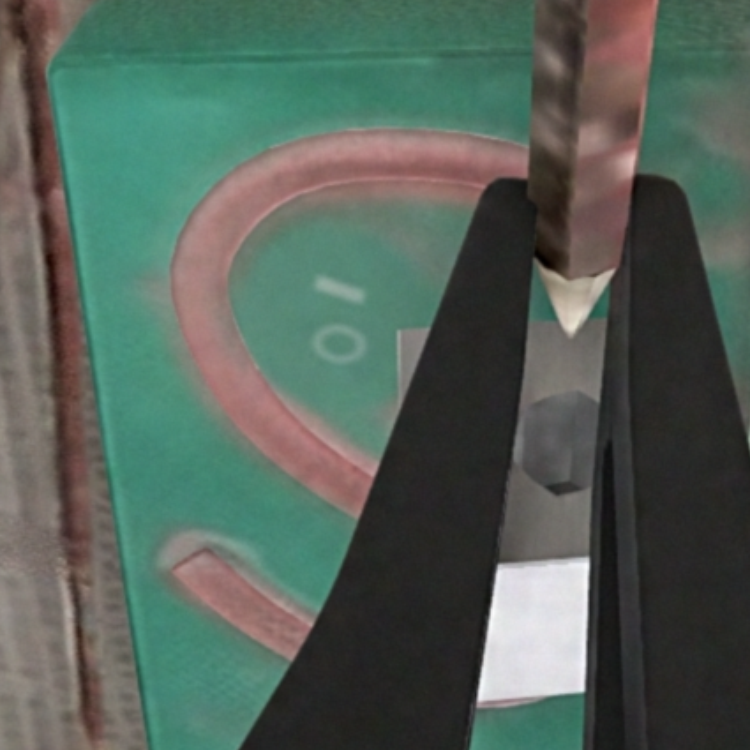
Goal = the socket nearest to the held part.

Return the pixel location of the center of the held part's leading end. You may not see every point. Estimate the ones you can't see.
(570, 333)

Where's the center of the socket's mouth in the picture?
(567, 441)

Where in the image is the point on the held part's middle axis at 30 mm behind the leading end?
(593, 51)

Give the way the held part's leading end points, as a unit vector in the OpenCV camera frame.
[-0.11, 0.65, 0.75]

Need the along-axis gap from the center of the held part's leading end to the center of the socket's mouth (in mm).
14 mm

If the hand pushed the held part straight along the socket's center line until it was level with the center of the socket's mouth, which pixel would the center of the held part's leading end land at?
(564, 412)

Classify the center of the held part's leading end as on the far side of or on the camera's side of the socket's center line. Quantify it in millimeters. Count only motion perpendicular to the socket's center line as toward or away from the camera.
far side, 3 mm

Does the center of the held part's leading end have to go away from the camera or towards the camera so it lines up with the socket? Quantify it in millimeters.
towards, 3 mm

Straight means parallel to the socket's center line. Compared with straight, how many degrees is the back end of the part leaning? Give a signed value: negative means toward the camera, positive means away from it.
+7°

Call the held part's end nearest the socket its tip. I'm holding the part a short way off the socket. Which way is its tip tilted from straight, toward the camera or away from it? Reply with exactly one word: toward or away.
toward

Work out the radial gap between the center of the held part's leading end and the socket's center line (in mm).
3 mm

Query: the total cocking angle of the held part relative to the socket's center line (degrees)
7°
